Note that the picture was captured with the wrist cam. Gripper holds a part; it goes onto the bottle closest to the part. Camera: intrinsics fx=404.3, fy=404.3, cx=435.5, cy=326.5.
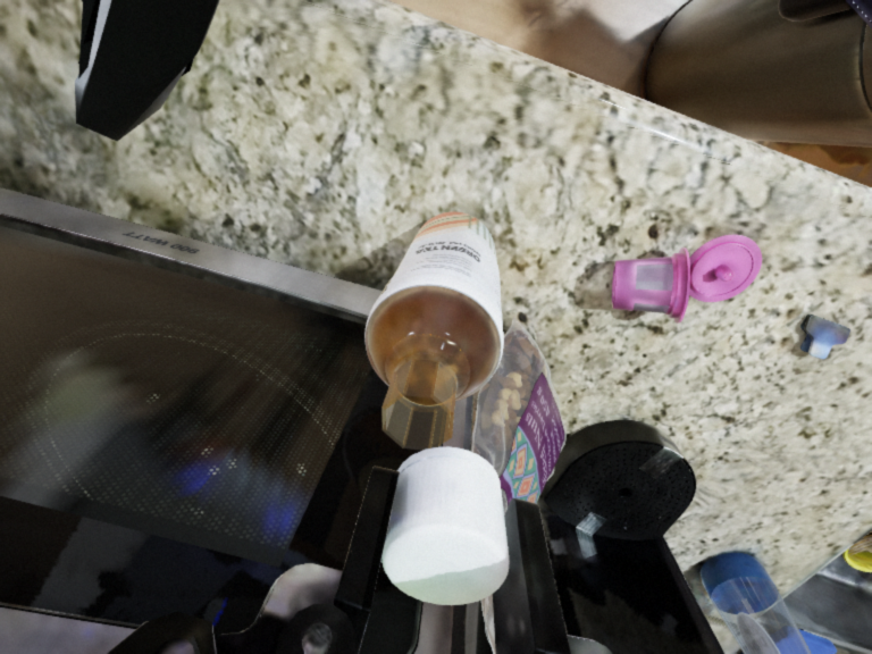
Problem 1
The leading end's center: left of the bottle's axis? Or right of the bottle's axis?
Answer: Right

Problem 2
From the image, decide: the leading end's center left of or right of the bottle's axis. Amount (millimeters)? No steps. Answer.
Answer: Right, 11.9 mm

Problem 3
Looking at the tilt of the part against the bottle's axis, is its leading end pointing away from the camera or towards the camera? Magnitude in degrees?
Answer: Towards, 0.7 degrees

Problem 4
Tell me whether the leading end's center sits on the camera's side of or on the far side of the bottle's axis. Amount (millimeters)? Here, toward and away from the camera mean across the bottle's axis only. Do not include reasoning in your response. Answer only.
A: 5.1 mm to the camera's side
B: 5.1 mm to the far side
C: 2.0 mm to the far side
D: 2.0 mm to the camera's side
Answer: C

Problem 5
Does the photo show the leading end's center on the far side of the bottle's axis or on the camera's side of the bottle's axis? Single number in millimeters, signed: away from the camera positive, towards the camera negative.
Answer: +2.0
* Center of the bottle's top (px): [417, 422]
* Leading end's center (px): [446, 486]
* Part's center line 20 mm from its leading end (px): [441, 552]
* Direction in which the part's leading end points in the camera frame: [0.09, -0.46, 0.89]
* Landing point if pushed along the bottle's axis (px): [451, 432]
